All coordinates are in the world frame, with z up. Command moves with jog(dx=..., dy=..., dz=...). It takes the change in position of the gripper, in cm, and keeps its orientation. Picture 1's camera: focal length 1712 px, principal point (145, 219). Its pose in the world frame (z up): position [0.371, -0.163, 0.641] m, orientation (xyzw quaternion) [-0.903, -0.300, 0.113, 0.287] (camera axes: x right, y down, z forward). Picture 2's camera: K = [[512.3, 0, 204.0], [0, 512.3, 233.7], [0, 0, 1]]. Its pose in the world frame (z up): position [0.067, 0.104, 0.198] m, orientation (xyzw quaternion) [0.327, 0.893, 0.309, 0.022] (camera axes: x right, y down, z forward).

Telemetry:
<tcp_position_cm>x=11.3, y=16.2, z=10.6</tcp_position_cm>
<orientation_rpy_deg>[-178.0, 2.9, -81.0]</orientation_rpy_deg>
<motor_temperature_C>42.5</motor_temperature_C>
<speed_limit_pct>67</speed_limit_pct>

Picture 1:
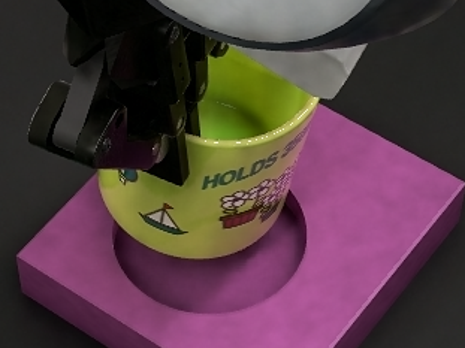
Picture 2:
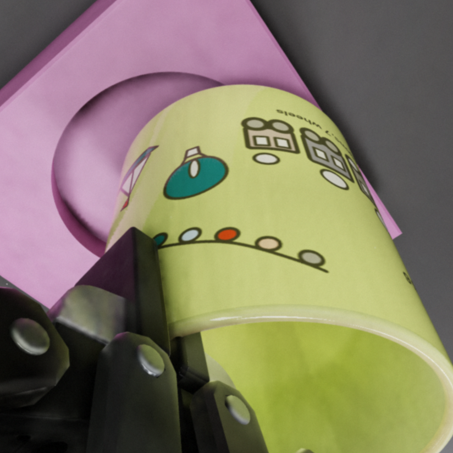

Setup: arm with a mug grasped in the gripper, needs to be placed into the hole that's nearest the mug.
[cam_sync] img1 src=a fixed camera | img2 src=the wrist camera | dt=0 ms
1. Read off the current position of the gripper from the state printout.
x=11.3, y=16.2, z=10.6

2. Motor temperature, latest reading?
42.5 C

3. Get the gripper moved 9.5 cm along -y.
jog(dx=0.0, dy=-9.5, dz=0.0)
